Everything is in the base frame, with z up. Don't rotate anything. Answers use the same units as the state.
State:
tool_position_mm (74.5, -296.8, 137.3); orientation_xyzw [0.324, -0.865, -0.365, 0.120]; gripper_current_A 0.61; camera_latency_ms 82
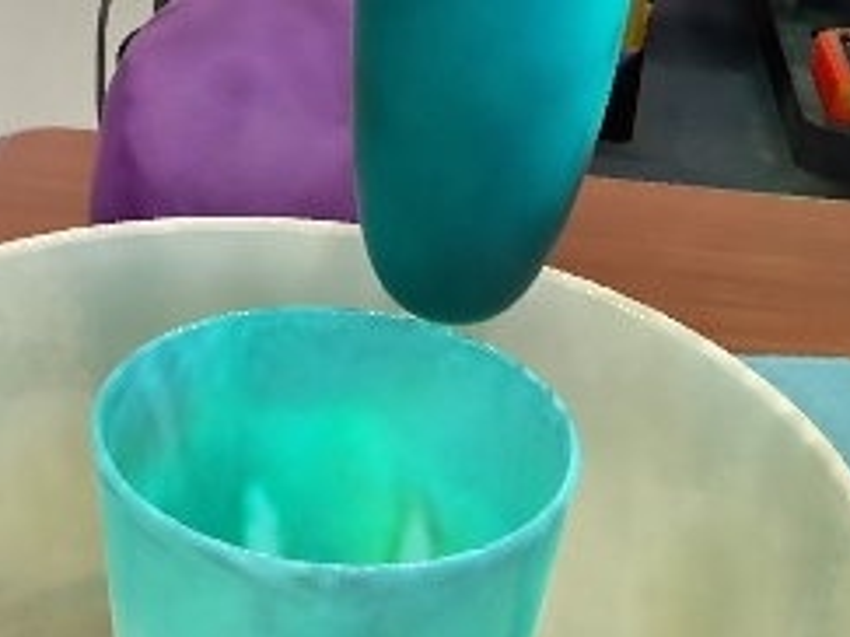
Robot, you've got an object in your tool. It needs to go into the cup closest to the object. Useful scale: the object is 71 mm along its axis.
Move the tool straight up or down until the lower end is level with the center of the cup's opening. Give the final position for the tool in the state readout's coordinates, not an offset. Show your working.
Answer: Now at (74.5, -296.8, 137.3)
Move by (0.0, 0.0, -13.0)
x: 74.5 + 0.0 = 74.5
y: -296.8 + 0.0 = -296.8
z: 137.3 - 13.0 = 124.3
Final answer: (74.5, -296.8, 124.3)
